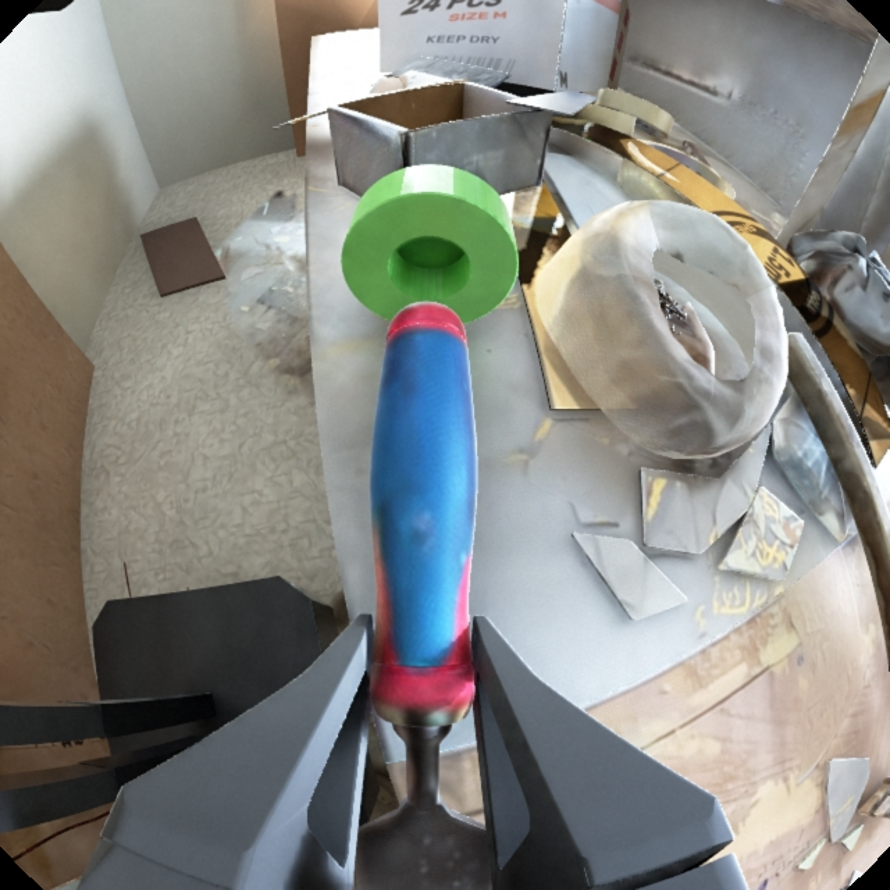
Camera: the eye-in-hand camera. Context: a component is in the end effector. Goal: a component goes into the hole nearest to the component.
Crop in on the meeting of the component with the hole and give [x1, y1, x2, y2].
[210, 120, 650, 560]
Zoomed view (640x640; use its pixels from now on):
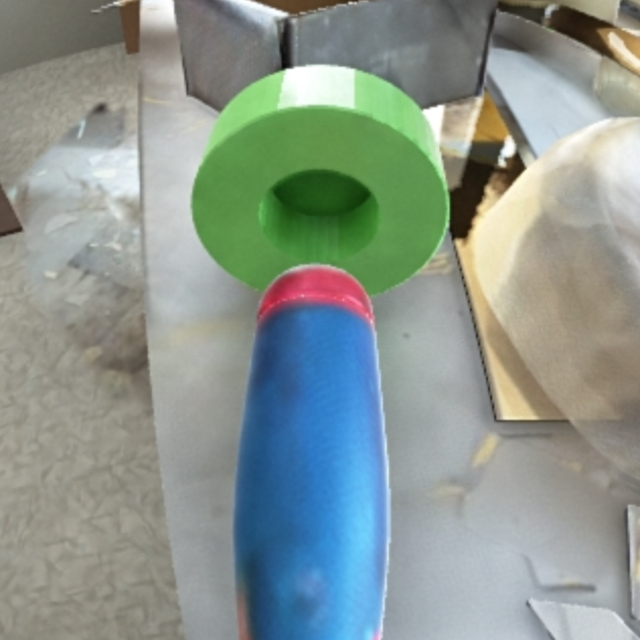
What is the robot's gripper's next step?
Swing the component's tail end 4 degrees toward the camera, pivoting on its leading end. Then push it straight in.
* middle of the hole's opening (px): [319, 218]
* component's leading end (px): [315, 291]
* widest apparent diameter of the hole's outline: 122 px
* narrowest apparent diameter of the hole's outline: 92 px
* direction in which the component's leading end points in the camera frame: [0.00, -0.92, 0.40]
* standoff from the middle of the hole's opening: 30 mm
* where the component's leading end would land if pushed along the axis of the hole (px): [320, 213]
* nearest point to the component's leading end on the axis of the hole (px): [314, 296]
